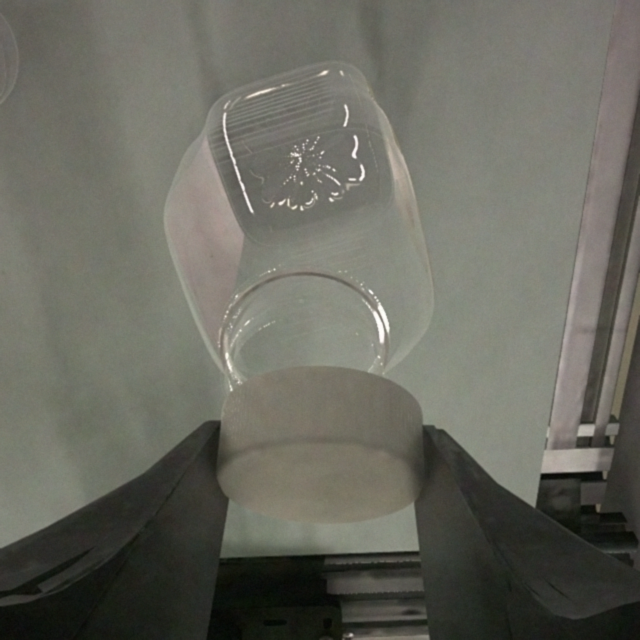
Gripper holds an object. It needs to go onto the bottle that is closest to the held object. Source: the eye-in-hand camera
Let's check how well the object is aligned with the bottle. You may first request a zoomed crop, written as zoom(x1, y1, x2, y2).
zoom(170, 250, 510, 590)
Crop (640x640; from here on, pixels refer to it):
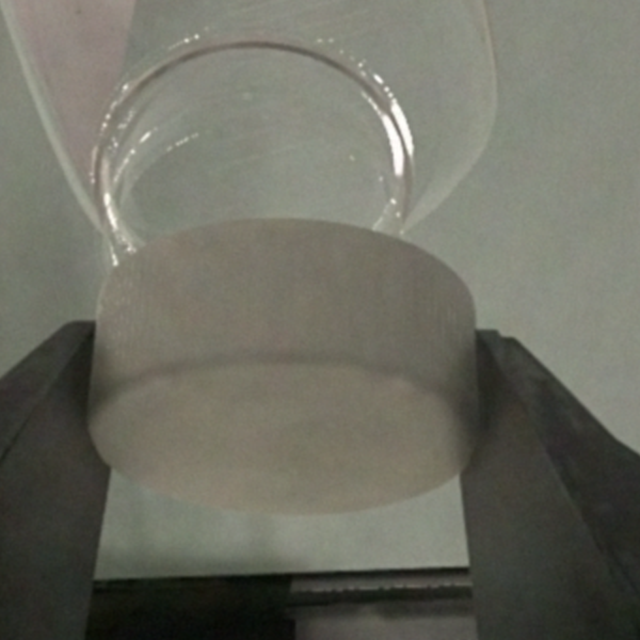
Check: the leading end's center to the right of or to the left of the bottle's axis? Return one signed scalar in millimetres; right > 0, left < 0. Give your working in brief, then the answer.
Leading end at (286, 317), bottle at (253, 250)
Gap along the axis ≈ 13.7 mm
Pushed straight on, it lands at (283, 252)
Its miss has a component of 29.6 px right
Scale that way ≈ 8.11 px/mm
Offset = 29.6 / 8.11 = 3.6 mm
Final answer: 3.6
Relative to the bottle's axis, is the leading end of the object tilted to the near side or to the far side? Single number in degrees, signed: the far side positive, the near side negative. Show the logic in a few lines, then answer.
Leading end at (286, 317)
10 mm back along its center line: (283, 398)
If it were straight, that would be at (289, 372)
The difference has a component of 32.2 px to the far side
At about 7.33 px/mm, that's 32.2 / 7.33 = 4.4 mm
Its rear end leans asin(4.4 / 10) = 26° that way, so its leading end points to the near side
Final answer: -26
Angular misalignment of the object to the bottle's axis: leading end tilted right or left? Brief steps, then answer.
Leading end at (286, 317)
10 mm back along its center line: (283, 398)
If it were straight, that would be at (289, 372)
The difference has a component of 5.8 px left
At about 9.22 px/mm, that's 5.8 / 9.22 = 0.6 mm
Its rear end leans asin(0.6 / 10) = 3° that way, so its leading end points right
Final answer: right
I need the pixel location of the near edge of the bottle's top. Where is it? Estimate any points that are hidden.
(249, 114)
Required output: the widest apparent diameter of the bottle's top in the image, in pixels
302
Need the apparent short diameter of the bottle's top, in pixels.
252
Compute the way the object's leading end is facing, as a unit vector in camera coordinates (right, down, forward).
[0.03, -0.81, 0.59]
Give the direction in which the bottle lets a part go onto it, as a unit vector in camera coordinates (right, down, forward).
[-0.02, -0.46, 0.89]
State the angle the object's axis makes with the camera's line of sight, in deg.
62
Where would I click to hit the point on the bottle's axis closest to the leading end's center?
(254, 315)
